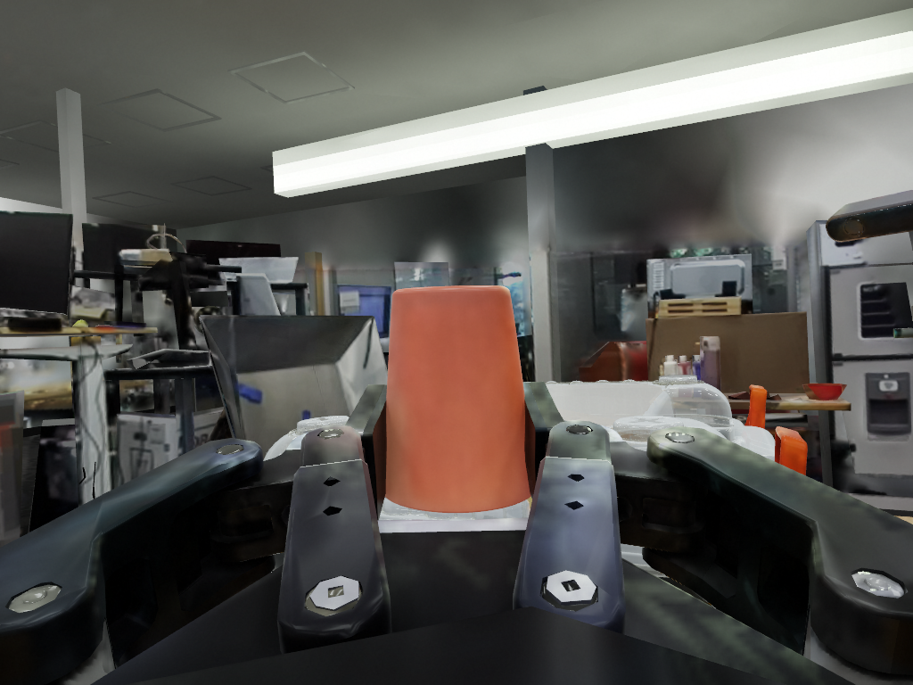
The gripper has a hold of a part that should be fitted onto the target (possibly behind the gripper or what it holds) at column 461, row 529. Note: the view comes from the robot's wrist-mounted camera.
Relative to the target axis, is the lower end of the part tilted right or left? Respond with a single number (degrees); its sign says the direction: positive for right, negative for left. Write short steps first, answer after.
Lower end at (458, 487)
50 mm back along its center line: (451, 296)
If it were straight, that would be at (450, 297)
The difference has a component of 0.8 px right
At about 3.85 px/mm, that's 0.8 / 3.85 = 0.2 mm
Its rear end leans asin(0.2 / 50) = 0° that way
Answer: 0

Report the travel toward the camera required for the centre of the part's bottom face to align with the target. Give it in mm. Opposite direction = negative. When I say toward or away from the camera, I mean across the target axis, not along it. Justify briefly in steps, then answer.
Lower end at (458, 487), target at (461, 529)
Gap along the axis ≈ 10.2 mm
Pushed straight on, it lands at (460, 526)
Its miss has a component of 3.0 px away from the camera
Scale that way ≈ 1.28 px/mm
Offset = 3.0 / 1.28 = 2.3 mm
Answer: 2.3

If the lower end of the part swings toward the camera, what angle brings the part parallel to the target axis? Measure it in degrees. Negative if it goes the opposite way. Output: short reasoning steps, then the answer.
If it were straight, the part would be seen about 75° from end-on
It's seen about 72° from end-on
Its rear end leans 75 - 72 = 3° toward the camera, so its lower end points away from the camera
Answer: 3

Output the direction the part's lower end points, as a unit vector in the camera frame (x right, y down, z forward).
[0.04, 1.00, 0.07]
